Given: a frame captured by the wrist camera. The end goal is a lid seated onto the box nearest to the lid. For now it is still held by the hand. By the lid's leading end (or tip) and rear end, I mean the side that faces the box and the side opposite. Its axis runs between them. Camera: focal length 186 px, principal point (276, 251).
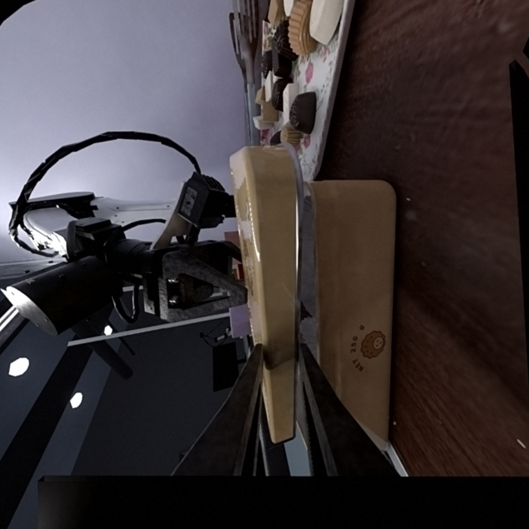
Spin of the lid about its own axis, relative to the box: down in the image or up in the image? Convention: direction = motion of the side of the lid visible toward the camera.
Down

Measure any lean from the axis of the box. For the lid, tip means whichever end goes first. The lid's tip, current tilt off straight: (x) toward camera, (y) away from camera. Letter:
x

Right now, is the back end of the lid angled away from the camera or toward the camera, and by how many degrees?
Away from the camera, 3 degrees

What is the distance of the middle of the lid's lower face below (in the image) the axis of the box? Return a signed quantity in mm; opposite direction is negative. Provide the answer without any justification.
-18.0

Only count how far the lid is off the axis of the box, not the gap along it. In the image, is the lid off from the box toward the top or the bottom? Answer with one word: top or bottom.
top

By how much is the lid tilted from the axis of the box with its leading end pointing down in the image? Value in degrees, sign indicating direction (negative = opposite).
-1

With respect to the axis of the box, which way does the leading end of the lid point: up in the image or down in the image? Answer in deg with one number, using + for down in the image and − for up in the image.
-1

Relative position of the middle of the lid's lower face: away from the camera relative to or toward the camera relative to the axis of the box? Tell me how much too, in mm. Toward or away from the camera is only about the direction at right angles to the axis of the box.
Can't tell exactly from this view: somewhere between 15.0 mm toward and 1.0 mm toward. I'd look again from closer, or from another side.
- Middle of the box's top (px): (285, 311)
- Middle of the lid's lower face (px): (271, 290)
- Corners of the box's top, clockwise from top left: (262, 202), (312, 173), (323, 495), (274, 363)
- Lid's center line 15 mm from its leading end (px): (252, 294)
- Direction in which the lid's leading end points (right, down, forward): [0.97, -0.14, 0.22]
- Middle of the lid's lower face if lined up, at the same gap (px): (272, 314)
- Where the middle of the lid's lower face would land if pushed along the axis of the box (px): (284, 288)
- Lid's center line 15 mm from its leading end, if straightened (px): (252, 293)
